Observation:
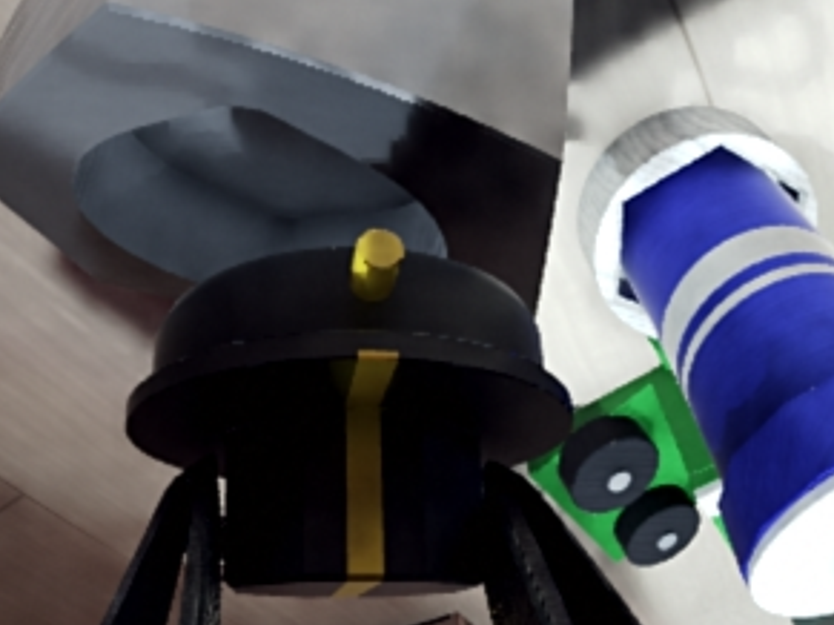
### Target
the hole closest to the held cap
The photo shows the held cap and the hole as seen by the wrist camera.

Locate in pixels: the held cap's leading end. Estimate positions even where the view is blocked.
[348, 338]
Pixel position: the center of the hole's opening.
[255, 232]
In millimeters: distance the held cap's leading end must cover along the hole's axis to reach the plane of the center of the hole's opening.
23 mm
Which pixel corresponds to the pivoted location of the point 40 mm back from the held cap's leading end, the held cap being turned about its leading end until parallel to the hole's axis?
[303, 552]
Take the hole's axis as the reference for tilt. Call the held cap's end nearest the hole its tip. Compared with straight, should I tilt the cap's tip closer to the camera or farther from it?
Closer to the camera.
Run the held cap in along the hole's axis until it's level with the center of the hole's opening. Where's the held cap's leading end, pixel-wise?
[370, 229]
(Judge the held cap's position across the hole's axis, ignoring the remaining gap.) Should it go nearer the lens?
No
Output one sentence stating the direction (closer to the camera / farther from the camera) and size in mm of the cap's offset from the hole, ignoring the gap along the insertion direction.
The cap is 13 mm closer to the camera.
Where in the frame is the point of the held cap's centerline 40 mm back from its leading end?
[351, 556]
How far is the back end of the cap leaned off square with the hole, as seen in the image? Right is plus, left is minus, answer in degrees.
11°
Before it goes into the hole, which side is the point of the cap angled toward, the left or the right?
It's angled toward the left.
